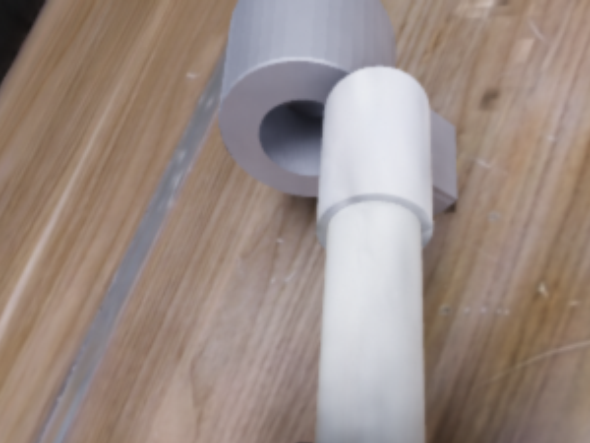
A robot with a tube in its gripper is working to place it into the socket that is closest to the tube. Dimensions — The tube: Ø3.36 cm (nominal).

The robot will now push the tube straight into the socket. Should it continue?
No. Tilt the tube's rear end 4 degrees to the far side, pivoting on its leading end. Shift the tube 22.7 mm left and 15.9 mm to the far side. Then push it straight in.
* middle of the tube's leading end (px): (376,118)
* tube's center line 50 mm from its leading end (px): (373,251)
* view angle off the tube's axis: 41 degrees
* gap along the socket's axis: 3.8 mm
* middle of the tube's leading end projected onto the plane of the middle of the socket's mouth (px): (376,108)
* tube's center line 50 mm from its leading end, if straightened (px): (373,259)
